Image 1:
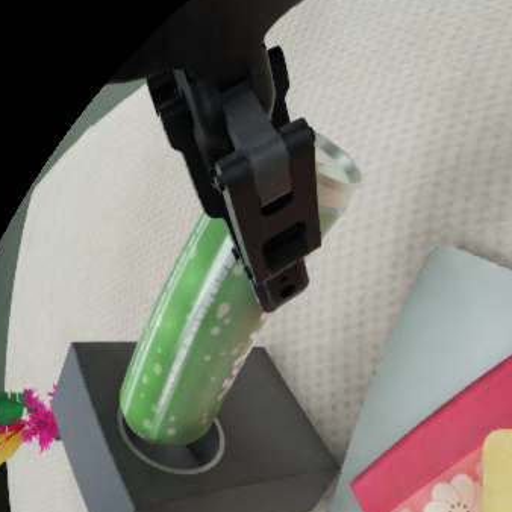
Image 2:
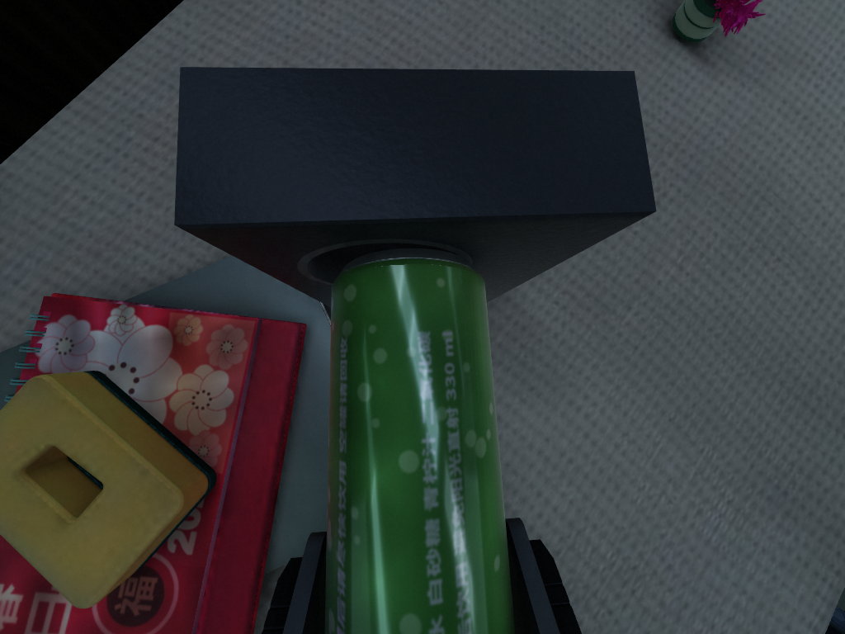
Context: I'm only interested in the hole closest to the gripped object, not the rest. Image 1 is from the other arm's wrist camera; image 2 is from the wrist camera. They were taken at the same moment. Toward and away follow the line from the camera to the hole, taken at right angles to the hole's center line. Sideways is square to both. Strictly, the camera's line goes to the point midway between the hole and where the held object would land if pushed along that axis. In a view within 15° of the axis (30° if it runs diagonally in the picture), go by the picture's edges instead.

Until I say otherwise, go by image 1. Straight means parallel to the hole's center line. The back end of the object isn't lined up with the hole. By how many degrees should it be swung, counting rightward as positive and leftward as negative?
+2.4°
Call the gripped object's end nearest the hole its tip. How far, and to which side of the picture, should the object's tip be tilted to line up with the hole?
2.4° to the left
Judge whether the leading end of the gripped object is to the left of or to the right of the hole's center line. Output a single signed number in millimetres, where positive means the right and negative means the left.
-8
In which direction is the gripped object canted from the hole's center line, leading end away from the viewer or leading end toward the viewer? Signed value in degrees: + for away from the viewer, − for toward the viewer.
3.8
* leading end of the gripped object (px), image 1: x=163, y=413
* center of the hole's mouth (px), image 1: x=172, y=426
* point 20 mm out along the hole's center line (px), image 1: x=187, y=395
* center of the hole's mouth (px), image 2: x=388, y=271
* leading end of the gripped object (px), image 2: x=408, y=274
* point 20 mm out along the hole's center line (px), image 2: x=391, y=322
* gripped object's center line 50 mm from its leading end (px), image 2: x=413, y=410
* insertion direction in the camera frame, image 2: [-0.06, -0.99, 0.10]
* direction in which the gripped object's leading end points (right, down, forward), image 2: [-0.04, -0.98, 0.18]
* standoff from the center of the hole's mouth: 2 mm
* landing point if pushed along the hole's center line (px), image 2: x=408, y=268
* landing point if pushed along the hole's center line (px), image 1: x=162, y=416
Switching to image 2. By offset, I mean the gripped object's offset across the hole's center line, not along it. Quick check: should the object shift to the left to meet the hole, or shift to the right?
It should shift to the left.
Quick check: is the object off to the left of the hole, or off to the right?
It's off to the right.
